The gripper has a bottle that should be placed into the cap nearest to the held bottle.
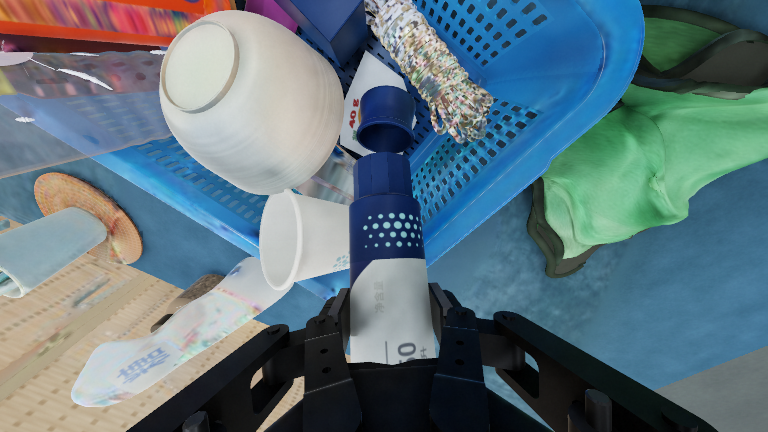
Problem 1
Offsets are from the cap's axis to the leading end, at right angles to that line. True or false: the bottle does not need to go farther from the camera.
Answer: False
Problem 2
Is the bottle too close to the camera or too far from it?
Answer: Too close
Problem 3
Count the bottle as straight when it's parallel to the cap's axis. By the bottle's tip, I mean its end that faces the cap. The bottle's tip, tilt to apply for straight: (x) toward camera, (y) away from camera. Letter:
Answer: x
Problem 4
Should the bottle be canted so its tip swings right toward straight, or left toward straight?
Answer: Right
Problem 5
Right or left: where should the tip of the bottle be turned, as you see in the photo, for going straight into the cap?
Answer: right
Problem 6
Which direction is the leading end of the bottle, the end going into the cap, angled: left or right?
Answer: left
